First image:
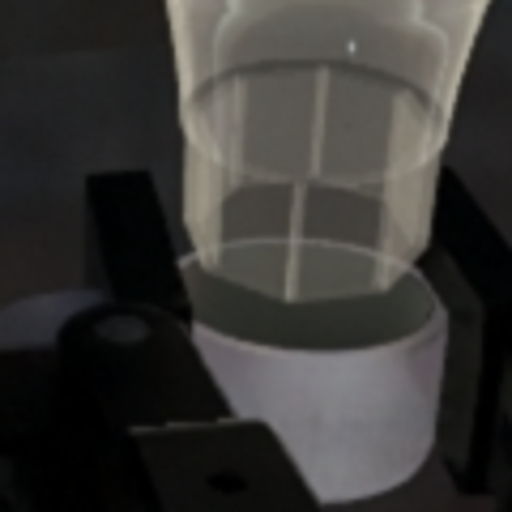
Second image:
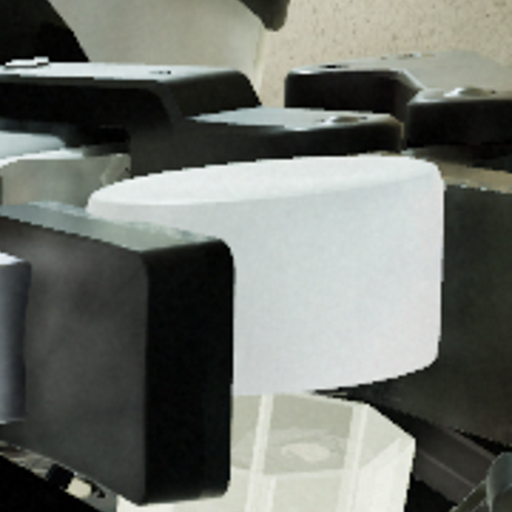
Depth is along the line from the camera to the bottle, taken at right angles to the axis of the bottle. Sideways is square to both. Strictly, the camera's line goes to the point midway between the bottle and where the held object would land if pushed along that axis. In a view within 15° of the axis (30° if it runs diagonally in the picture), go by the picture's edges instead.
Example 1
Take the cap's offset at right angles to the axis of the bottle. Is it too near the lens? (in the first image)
Yes
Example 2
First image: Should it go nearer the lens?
No
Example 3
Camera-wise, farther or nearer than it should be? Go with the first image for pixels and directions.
Nearer
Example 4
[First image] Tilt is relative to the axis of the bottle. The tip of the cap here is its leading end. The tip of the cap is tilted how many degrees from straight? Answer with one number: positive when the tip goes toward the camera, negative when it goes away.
-11°
